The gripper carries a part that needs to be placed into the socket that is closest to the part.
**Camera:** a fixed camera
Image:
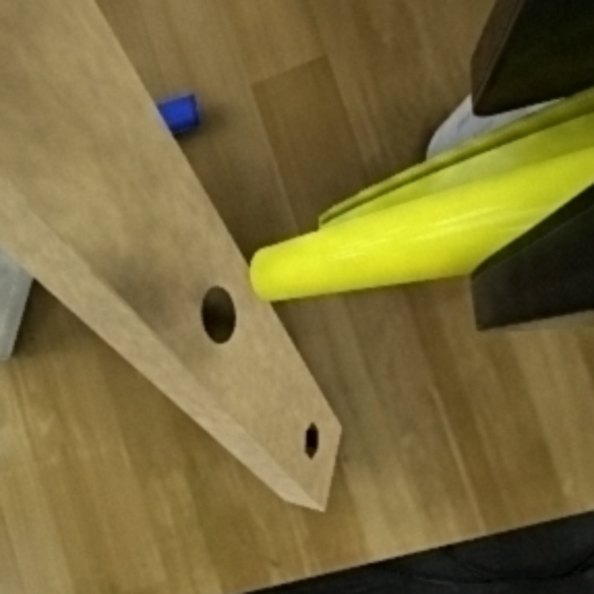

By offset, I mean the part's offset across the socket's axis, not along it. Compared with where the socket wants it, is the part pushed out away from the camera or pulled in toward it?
Pulled in
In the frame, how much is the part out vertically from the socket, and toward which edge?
7 mm, toward the top edge
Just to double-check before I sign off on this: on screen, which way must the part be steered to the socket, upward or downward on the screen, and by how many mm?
Downward, 7 mm
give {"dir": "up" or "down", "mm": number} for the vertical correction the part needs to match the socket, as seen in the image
{"dir": "down", "mm": 7}
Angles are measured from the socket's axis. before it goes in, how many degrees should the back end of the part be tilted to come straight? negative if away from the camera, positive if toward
-9°
